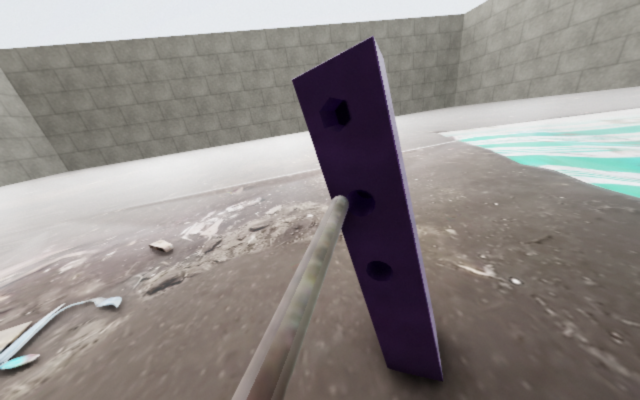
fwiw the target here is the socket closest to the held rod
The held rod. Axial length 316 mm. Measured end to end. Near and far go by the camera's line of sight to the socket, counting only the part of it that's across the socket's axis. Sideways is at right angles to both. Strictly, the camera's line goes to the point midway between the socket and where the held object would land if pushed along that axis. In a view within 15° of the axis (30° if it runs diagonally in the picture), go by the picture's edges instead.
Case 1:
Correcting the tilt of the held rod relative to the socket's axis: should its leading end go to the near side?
no
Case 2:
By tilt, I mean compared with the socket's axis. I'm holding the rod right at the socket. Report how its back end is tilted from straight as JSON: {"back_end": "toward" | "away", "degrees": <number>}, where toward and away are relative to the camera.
{"back_end": "away", "degrees": 3}
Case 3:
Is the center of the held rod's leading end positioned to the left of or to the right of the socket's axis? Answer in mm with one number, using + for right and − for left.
-7
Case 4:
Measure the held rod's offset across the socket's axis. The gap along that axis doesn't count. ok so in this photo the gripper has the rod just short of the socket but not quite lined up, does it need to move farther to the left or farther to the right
farther to the right
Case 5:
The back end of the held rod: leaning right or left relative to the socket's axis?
right
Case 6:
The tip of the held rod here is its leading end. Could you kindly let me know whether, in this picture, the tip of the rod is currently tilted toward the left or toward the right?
The tip is tilted toward the left.
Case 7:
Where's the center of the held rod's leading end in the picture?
(341, 201)
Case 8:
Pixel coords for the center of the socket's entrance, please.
(359, 203)
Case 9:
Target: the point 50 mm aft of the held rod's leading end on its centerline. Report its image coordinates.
(294, 320)
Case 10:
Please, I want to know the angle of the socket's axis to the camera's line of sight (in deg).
28°
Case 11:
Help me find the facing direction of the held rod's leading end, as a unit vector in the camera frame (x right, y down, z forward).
[0.28, -0.50, 0.82]
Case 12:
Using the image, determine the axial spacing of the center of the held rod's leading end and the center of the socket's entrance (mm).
2 mm
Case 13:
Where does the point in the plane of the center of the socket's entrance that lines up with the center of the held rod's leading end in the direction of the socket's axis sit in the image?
(342, 198)
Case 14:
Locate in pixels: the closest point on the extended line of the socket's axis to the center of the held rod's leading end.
(358, 205)
